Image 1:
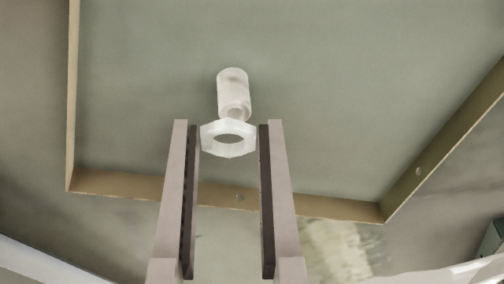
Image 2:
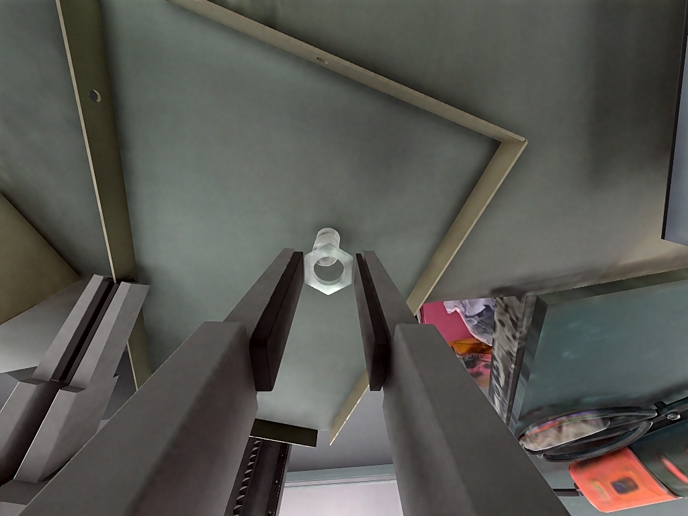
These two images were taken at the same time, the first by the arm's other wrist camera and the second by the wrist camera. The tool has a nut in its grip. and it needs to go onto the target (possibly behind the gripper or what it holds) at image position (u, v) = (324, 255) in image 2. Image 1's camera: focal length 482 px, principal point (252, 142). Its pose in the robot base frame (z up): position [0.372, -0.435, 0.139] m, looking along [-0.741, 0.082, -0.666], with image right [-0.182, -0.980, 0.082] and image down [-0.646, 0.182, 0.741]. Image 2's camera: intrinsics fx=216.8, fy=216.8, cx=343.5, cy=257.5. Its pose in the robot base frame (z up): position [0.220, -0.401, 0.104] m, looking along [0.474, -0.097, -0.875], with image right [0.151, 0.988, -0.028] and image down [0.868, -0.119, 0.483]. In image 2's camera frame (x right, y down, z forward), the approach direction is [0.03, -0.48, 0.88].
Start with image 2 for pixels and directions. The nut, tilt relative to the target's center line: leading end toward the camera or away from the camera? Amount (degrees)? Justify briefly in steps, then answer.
If it were straight, the nut would be seen about 32° from end-on
It's seen about 22° from end-on
Its tail end leans 32 - 22 = 10° toward the camera, so its leading end points away from the camera
Answer: away, 10°
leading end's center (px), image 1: (228, 133)
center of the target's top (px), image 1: (235, 114)
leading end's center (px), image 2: (328, 267)
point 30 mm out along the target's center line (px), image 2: (313, 304)
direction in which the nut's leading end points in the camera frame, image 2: [-0.05, -0.34, 0.94]
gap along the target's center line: 8.9 mm
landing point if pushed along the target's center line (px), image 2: (330, 256)
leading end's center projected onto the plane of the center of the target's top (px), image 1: (227, 114)
